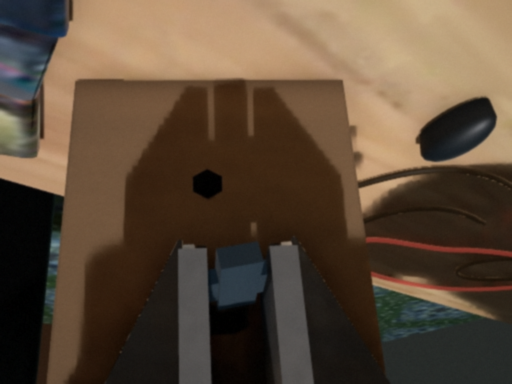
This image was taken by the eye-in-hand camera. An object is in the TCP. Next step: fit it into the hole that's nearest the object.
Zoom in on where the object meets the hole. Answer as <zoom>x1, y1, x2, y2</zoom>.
<zoom>90, 154, 320, 384</zoom>
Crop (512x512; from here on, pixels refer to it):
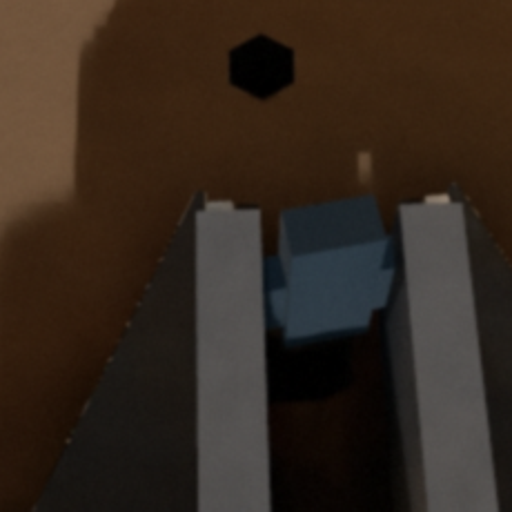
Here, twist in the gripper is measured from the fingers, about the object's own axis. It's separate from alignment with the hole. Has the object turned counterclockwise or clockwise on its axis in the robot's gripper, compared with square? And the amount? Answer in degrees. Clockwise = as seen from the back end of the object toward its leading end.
9 degrees counterclockwise
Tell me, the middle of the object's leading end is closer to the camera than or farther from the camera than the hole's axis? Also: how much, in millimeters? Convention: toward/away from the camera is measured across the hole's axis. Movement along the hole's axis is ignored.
2.8 mm farther
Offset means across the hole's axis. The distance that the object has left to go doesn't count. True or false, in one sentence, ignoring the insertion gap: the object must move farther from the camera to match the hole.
False, it must not move farther from the camera.
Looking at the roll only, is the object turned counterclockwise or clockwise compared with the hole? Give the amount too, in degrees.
10 degrees counterclockwise
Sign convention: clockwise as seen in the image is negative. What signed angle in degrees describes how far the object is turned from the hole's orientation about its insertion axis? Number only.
10
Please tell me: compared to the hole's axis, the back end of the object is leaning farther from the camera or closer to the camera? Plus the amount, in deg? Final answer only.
5 degrees farther
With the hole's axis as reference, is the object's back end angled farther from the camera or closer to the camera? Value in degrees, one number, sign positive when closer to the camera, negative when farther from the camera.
-5
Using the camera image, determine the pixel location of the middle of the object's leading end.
(321, 318)
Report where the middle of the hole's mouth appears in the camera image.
(268, 360)
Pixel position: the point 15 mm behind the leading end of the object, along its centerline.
(328, 260)
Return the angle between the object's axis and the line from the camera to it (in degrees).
22
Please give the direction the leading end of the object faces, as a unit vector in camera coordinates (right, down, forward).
[-0.07, 0.53, 0.85]
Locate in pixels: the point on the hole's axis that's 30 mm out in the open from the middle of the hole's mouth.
(268, 277)
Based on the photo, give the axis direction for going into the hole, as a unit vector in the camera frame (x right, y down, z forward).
[-0.07, 0.44, 0.89]
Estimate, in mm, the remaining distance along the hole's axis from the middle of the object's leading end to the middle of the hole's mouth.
Unclear from nearly end-on: roughly 3 to 19 mm. A side view would settle it.
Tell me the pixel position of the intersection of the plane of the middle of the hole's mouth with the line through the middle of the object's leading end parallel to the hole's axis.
(318, 339)
